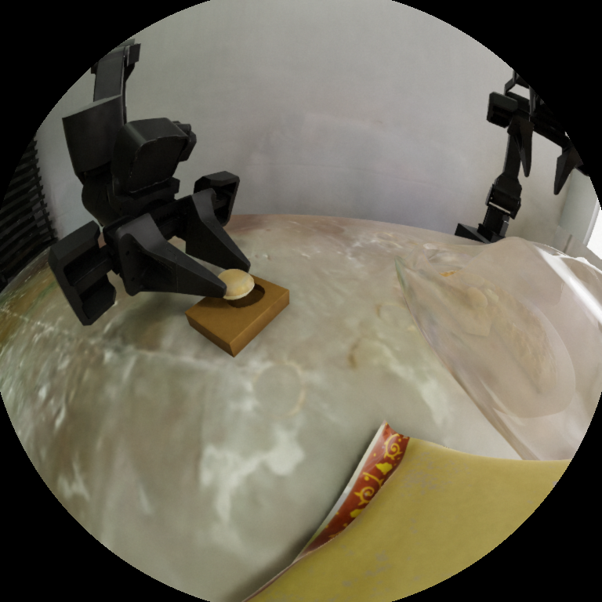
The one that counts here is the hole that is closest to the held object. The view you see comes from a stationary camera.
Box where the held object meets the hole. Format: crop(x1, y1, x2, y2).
crop(210, 240, 320, 350)
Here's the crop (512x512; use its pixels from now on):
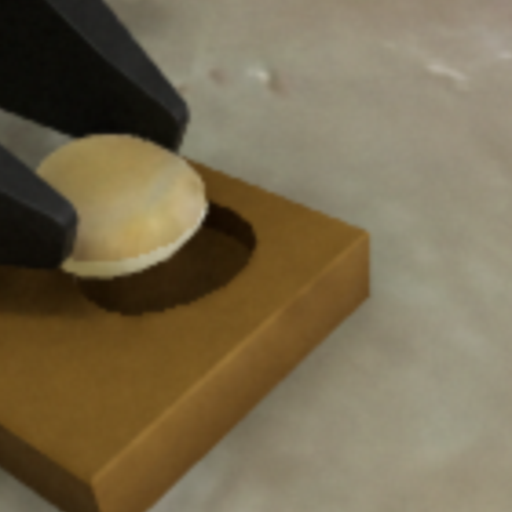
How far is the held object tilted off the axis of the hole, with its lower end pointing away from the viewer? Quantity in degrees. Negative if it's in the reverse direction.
5
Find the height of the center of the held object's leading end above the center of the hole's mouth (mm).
6
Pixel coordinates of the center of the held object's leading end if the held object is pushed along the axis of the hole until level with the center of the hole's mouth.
(120, 257)
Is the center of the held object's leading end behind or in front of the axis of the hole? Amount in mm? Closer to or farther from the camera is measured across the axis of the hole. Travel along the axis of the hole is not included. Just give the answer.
0 mm
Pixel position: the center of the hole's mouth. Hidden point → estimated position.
(157, 248)
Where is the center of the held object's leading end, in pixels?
(114, 224)
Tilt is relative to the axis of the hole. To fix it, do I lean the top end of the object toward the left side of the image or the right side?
Left side
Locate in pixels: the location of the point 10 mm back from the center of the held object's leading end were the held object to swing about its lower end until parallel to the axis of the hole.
(104, 170)
